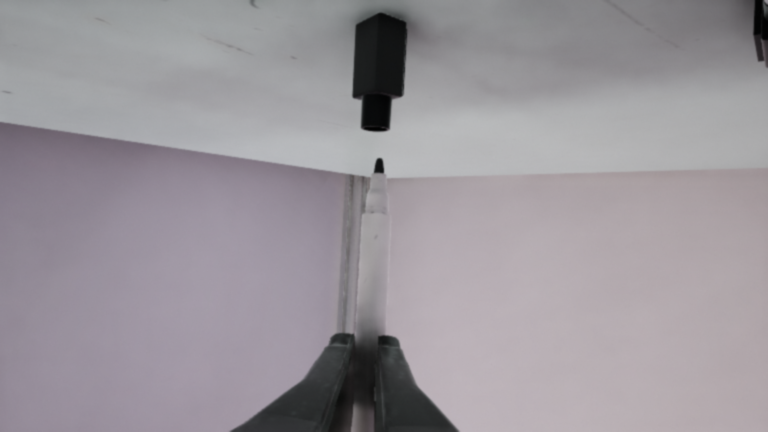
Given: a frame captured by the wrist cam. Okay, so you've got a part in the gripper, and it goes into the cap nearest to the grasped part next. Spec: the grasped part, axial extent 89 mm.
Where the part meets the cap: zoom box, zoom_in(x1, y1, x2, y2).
zoom_in(310, 120, 470, 280)
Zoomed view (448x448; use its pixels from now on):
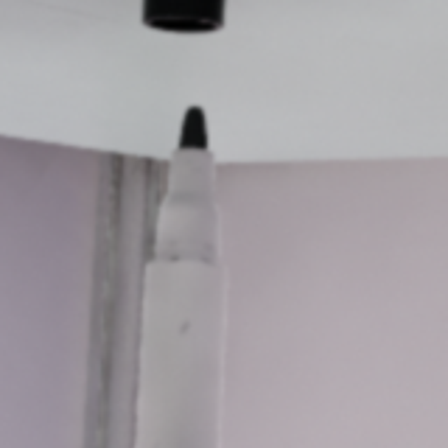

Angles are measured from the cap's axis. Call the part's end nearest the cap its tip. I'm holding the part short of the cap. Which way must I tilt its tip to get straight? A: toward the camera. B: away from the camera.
A

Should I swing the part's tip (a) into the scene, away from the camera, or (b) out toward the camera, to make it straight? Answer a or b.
b

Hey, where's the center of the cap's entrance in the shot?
(182, 25)

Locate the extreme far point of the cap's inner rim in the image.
(182, 31)

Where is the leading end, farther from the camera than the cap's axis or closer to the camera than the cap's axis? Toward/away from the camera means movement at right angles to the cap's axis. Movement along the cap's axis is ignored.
Farther

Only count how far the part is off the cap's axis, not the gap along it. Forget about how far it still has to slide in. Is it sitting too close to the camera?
No

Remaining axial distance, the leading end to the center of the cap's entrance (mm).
8.8 mm

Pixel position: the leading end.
(195, 107)

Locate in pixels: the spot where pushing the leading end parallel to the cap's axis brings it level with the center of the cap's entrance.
(199, 30)

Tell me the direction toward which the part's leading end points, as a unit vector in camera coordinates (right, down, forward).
[0.05, -0.99, 0.16]

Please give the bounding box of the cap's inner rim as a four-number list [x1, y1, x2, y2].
[149, 18, 215, 31]
